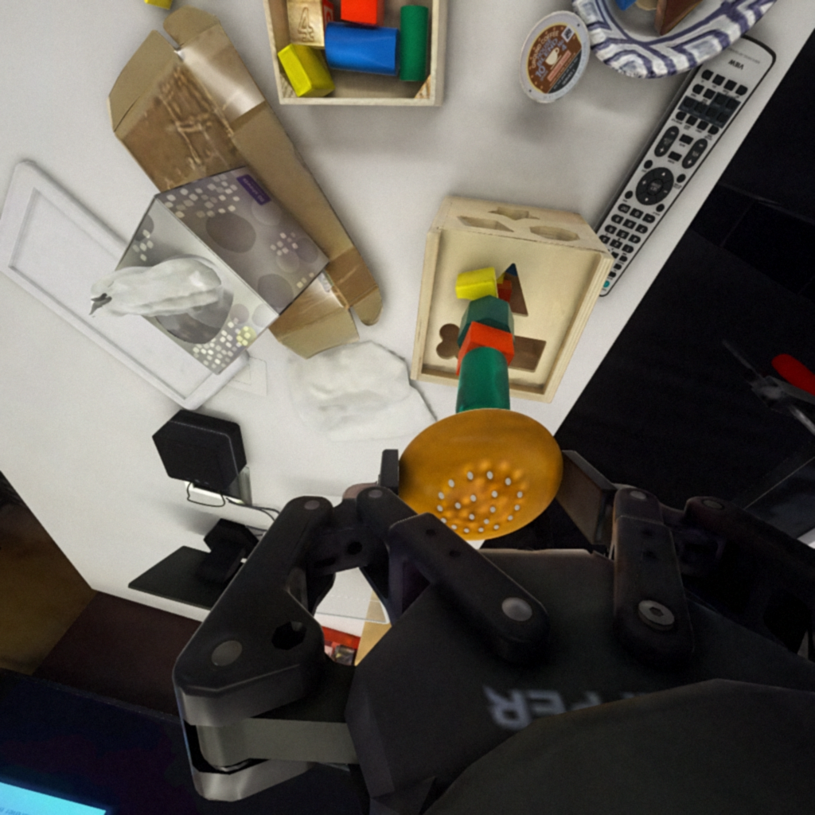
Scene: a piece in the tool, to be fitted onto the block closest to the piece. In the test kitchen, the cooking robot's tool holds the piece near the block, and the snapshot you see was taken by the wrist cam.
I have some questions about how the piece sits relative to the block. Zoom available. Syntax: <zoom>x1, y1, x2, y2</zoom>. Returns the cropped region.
<zoom>370, 310, 630, 570</zoom>
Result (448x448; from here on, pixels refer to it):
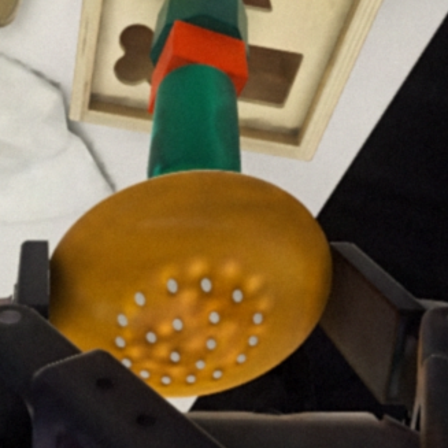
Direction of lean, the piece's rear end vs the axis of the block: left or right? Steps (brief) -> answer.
Leading end at (181, 281)
10 mm back along its center line: (191, 311)
If it were straight, that would be at (180, 312)
The difference has a component of 10.4 px right
At about 4.21 px/mm, that's 10.4 / 4.21 = 2.5 mm
Its rear end leans asin(2.5 / 10) = 14° that way, so its leading end points left
Final answer: right
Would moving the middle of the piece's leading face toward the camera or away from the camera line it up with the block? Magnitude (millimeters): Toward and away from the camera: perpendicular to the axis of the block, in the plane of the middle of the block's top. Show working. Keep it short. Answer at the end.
Leading end at (181, 281), block at (193, 201)
Gap along the axis ≈ 42.4 mm
Pushed straight on, it lands at (186, 175)
Its miss has a component of 26.4 px toward the camera
Scale that way ≈ 2.44 px/mm
Offset = 26.4 / 2.44 = 10.8 mm
Final answer: away, 10.8 mm
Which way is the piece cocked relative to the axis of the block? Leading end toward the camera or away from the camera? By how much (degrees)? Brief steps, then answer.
Leading end at (181, 281)
10 mm back along its center line: (191, 311)
If it were straight, that would be at (180, 312)
The difference has a component of 1.3 px toward the camera
At about 2.63 px/mm, that's 1.3 / 2.63 = 0.5 mm
Its rear end leans asin(0.5 / 10) = 3° that way, so its leading end points away from the camera
Final answer: away, 3°
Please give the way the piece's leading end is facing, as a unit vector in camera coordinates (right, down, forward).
[-0.07, -0.58, 0.81]
